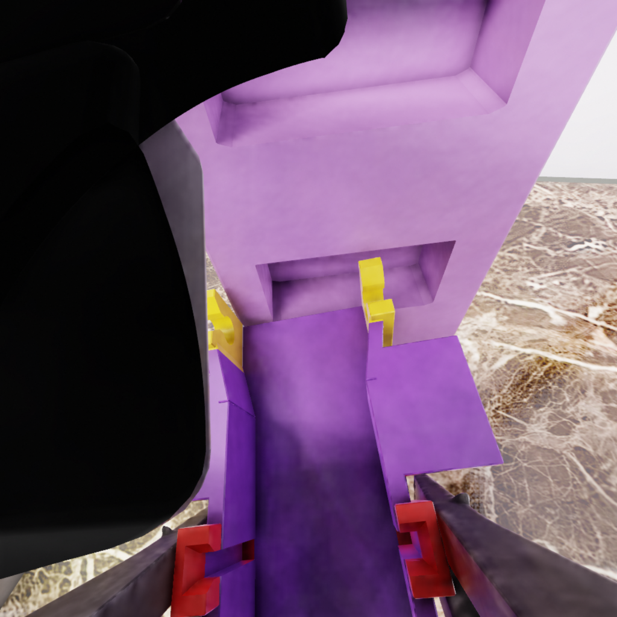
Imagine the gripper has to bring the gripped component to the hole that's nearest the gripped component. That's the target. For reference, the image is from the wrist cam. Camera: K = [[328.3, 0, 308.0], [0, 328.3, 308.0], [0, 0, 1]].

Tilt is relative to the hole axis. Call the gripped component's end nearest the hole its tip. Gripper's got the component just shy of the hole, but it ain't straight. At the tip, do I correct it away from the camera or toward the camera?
Away
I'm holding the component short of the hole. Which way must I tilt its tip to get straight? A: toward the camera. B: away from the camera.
B
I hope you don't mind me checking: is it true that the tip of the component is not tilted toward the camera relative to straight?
No
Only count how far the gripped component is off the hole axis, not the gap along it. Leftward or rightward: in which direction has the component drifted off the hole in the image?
Leftward
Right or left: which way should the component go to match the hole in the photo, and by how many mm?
Right, 20.6 mm
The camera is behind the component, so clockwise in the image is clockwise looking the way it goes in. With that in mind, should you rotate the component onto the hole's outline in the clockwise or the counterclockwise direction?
Rotate it in the clockwise direction.
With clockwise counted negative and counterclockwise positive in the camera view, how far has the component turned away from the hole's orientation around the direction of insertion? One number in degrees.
+6.0°
